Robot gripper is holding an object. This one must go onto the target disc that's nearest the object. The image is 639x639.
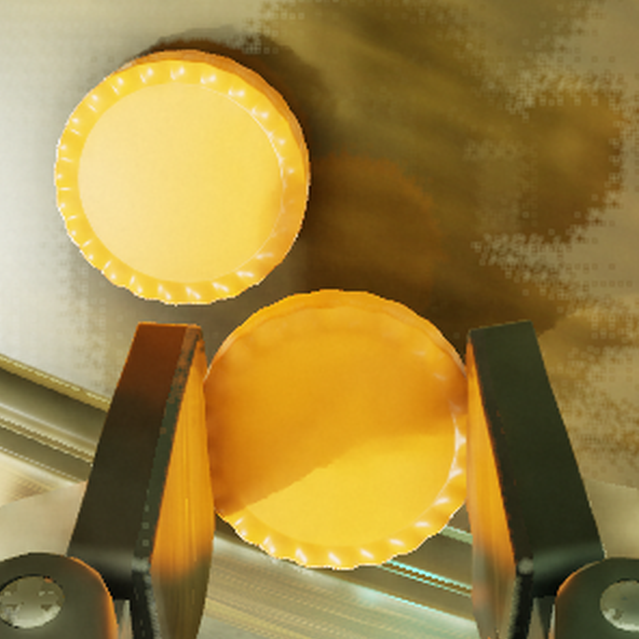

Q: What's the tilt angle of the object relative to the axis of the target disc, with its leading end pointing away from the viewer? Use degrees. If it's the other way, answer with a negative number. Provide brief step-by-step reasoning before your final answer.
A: Leading end at [337, 421]
10 mm back along its center line: [335, 459]
If it were straight, that would be at [334, 470]
The difference has a component of 10.2 px toward the viewer
At about 7.87 px/mm, that's 10.2 / 7.87 = 1.3 mm
Its tail end leans asin(1.3 / 10) = 7° that way, so its leading end points away from the viewer
Answer: 7
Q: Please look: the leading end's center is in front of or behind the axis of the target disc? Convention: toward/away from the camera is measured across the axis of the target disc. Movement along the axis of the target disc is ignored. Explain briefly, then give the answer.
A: Leading end at [337, 421], target disc at [177, 188]
Gap along the axis ≈ 16.7 mm
Pushed straight on, it lands at [339, 354]
Its miss has a component of 123.7 px away from the viewer
Scale that way ≈ 7.31 px/mm
Offset = 123.7 / 7.31 = 16.9 mm
Answer: behind
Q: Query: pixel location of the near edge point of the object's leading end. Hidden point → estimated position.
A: [373, 293]
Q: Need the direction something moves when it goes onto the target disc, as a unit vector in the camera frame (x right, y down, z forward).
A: [0.01, -0.37, 0.93]
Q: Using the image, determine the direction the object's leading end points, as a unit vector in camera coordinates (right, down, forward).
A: [0.00, -0.24, 0.97]
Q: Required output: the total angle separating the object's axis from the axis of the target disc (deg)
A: 8 degrees
